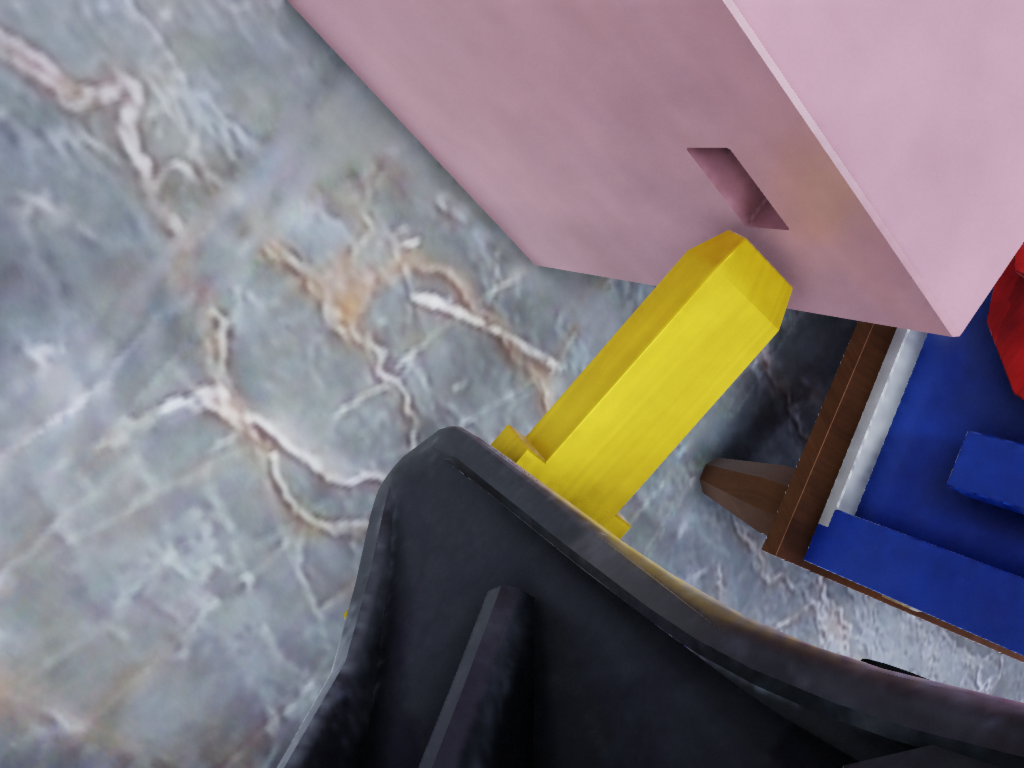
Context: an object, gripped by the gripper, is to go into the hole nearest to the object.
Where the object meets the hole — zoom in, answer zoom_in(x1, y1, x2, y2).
zoom_in(460, 120, 940, 600)
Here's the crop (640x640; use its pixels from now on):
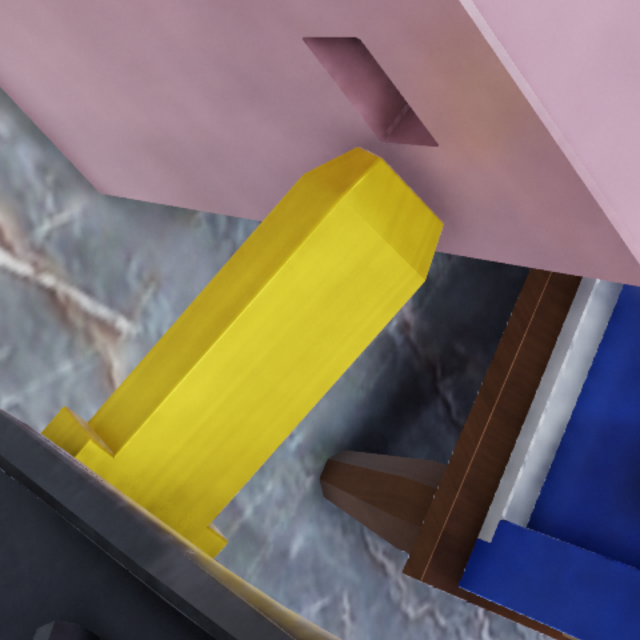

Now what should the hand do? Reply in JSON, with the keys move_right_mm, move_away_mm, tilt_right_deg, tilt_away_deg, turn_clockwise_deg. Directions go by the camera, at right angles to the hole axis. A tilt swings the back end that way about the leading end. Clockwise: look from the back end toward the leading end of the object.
{"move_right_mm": -7.1, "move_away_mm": -2.8, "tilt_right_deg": 5, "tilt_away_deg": -15, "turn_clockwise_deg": 0}

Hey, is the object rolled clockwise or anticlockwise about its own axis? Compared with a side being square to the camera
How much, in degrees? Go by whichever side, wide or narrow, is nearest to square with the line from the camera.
Clockwise, 36°

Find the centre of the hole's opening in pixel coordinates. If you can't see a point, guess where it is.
(370, 92)

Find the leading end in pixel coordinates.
(402, 184)

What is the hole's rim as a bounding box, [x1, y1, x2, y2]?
[300, 37, 440, 147]

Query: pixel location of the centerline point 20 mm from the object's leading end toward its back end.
(252, 355)

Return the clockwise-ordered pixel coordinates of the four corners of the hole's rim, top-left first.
(300, 37), (358, 37), (440, 147), (381, 142)

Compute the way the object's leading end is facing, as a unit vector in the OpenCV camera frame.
[0.65, -0.75, -0.08]

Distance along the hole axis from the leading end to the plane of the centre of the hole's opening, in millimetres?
4.1 mm

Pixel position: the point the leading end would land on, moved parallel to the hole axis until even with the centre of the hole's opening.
(427, 150)
